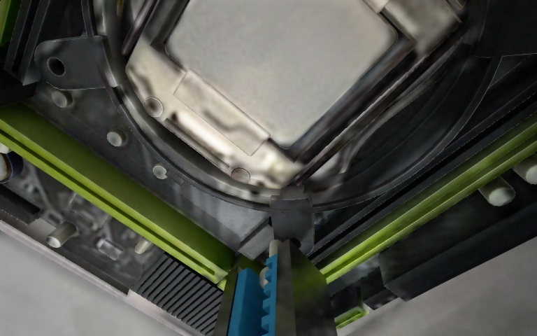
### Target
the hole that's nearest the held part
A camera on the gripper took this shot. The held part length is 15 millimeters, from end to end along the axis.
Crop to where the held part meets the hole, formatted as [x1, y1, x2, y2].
[220, 200, 320, 300]
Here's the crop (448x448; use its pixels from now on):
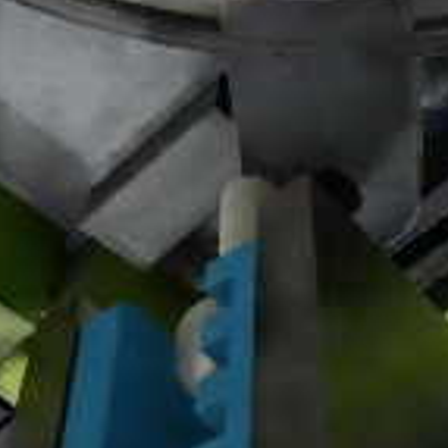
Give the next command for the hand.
Tilt the held part's tail end 7 deg left, pivoting on its leading end. Shift the held part 5.2 mm right and 0.6 mm to the near side. Then push it straight in.
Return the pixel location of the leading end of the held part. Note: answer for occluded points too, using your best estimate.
(251, 193)
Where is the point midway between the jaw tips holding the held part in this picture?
(254, 344)
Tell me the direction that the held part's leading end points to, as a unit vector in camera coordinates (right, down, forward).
[0.04, -0.49, 0.87]
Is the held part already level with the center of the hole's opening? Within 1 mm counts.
Yes
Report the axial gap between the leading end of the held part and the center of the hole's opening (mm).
0.5
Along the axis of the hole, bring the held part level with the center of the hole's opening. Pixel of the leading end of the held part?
(252, 189)
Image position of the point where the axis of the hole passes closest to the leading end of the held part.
(329, 200)
